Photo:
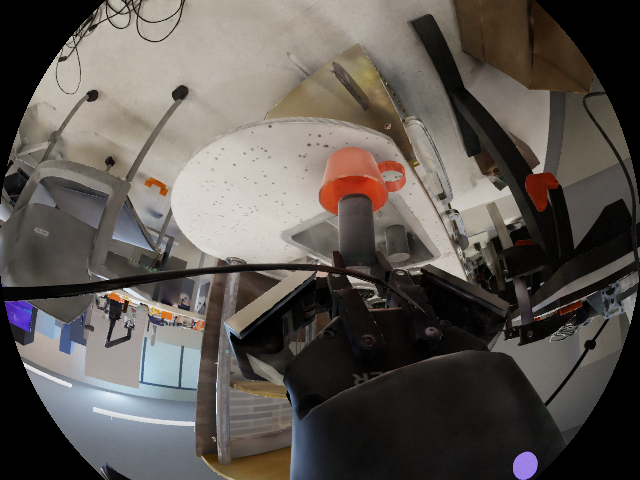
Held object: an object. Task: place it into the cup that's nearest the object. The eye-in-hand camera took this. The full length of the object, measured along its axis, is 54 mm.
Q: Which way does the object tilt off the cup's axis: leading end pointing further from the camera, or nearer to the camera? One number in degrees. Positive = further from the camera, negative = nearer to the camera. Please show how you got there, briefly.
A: If it were straight, the object would be seen about 52° from end-on
It's seen about 67° from end-on
Its back end leans 67 - 52 = 15° further from the camera, so its leading end points nearer to the camera
Answer: -15
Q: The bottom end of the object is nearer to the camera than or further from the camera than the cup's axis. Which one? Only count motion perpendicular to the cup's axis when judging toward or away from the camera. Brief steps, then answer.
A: Leading end at [354, 199], cup at [353, 198]
Gap along the axis ≈ 3.7 mm
Pushed straight in, it lands at [354, 195]
Its miss has a component of 3.2 px nearer to the camera
Scale that way ≈ 0.76 px/mm
Offset = 3.2 / 0.76 = 4.2 mm
Answer: Nearer
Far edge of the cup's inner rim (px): [355, 216]
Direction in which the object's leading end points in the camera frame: [0.00, -0.98, 0.22]
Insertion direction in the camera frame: [0.03, -0.89, 0.46]
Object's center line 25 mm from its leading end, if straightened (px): [356, 226]
